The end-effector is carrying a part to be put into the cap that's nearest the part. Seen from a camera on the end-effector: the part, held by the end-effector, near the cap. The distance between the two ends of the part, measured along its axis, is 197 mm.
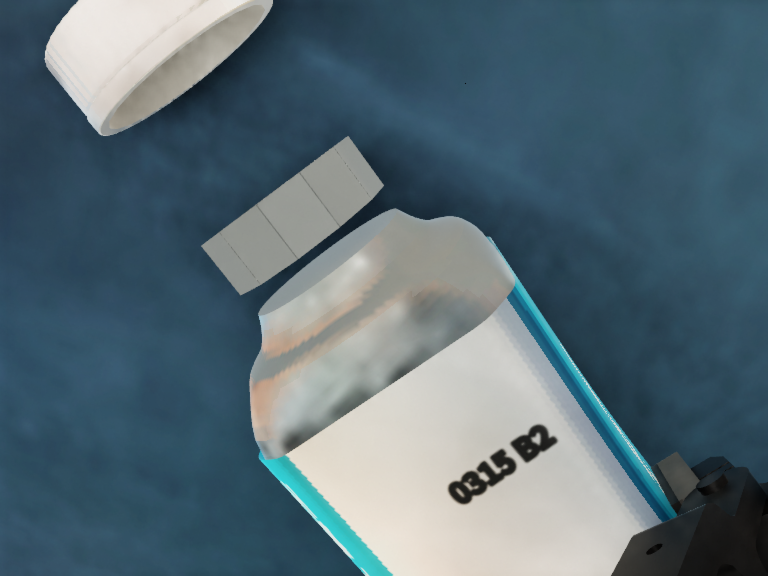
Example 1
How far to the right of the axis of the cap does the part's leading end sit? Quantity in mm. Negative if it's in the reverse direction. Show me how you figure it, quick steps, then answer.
Leading end at (274,190), cap at (188,68)
Gap along the axis ≈ 26.3 mm
Pushed straight in, it lands at (178,72)
Its miss has a component of 10.5 px left
Scale that way ≈ 5.61 px/mm
Offset = 10.5 / 5.61 = 1.9 mm
Answer: -1.9

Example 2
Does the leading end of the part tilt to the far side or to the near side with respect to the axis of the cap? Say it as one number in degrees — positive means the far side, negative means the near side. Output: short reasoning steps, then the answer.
Leading end at (274,190)
50 mm back along its center line: (431,394)
If it were straight, that would be at (435,389)
The difference has a component of 1.8 px to the near side
At about 1.85 px/mm, that's 1.8 / 1.85 = 1.0 mm
Its tail end leans asin(1.0 / 50) = 1° that way, so its leading end points to the far side
Answer: 1

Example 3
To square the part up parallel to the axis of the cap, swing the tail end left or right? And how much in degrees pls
1 deg right

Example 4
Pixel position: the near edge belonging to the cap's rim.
(176,52)

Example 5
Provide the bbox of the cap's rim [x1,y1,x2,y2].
[109, 4, 263, 129]

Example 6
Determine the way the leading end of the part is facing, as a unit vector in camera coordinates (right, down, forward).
[-0.59, -0.78, -0.20]
